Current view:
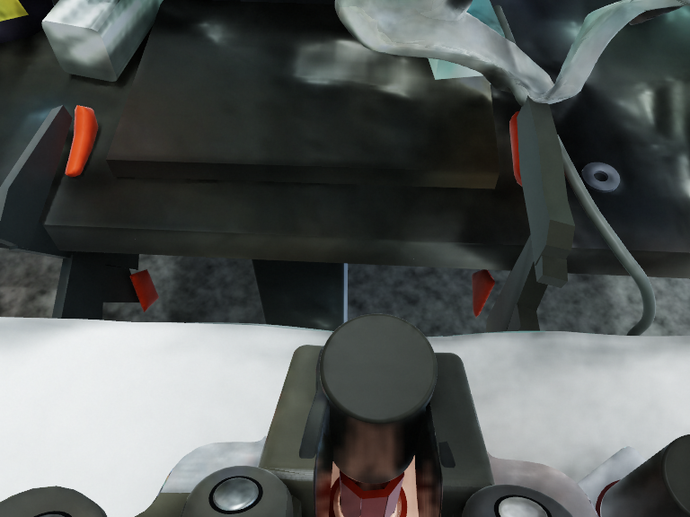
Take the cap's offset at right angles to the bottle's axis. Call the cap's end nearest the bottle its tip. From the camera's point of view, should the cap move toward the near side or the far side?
Toward the near side.
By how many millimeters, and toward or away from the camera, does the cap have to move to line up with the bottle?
4.2 mm toward the camera.
